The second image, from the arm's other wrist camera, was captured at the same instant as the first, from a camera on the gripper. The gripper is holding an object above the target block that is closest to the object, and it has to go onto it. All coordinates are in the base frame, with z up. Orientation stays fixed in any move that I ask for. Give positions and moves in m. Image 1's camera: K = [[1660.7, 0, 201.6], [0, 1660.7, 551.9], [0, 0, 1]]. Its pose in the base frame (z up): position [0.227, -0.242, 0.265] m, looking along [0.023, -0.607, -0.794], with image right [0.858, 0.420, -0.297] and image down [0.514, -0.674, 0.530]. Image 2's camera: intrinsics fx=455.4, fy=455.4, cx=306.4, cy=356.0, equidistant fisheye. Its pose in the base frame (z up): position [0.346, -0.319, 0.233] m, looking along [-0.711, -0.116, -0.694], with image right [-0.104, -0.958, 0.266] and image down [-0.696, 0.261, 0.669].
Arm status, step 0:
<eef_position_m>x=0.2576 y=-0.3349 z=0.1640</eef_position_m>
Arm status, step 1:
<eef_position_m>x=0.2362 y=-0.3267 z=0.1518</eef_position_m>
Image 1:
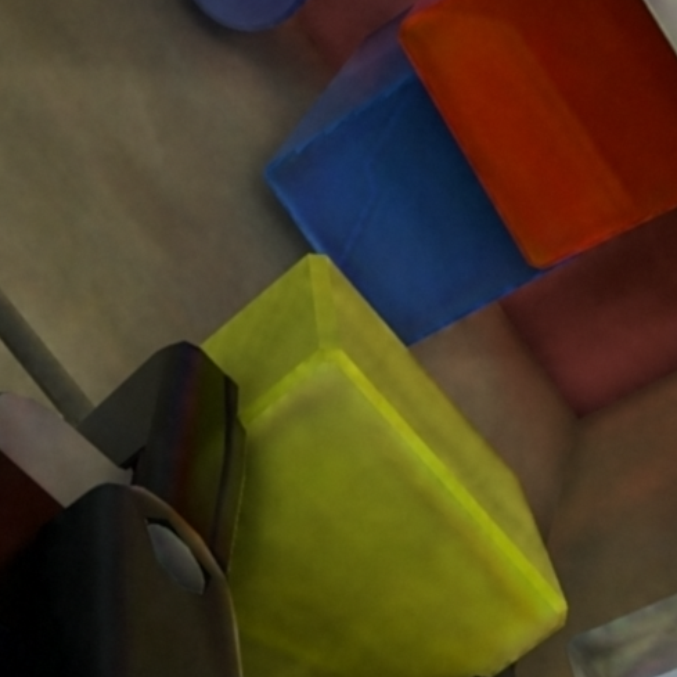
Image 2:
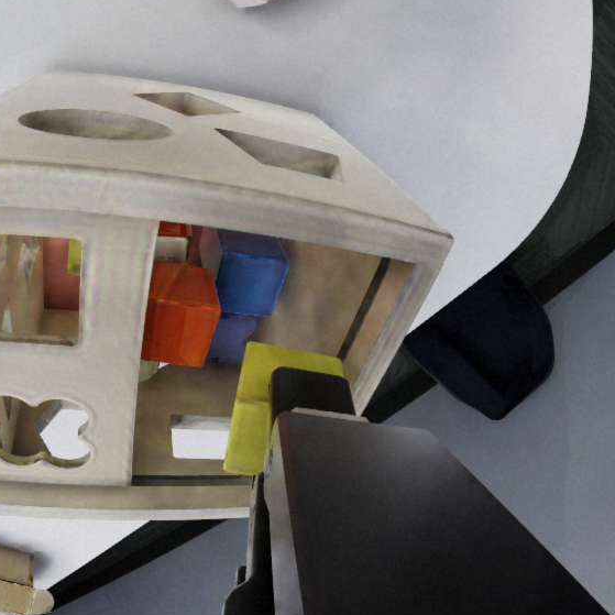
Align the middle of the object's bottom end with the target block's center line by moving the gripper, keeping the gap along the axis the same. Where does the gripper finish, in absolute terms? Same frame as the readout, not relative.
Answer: x=0.2351 y=-0.3250 z=0.1518
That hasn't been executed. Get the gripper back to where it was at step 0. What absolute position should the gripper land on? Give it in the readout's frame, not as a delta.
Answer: x=0.2576 y=-0.3349 z=0.1640
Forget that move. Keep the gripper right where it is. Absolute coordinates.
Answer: x=0.2362 y=-0.3267 z=0.1518
